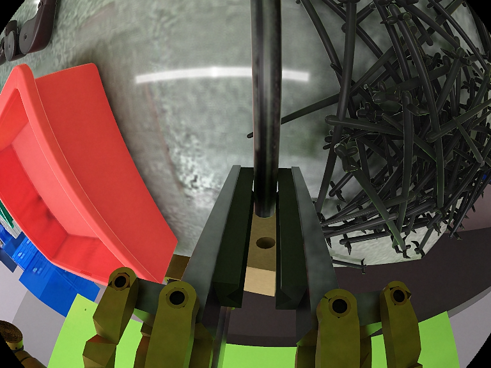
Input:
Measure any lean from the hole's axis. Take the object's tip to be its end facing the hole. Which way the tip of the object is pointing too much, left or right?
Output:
It points too much to the left.
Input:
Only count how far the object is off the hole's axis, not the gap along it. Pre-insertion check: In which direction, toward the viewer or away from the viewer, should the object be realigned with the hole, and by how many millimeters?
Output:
Away from the viewer, 3.7 mm
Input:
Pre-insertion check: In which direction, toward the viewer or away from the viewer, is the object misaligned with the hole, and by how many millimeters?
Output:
Toward the viewer, 3.7 mm
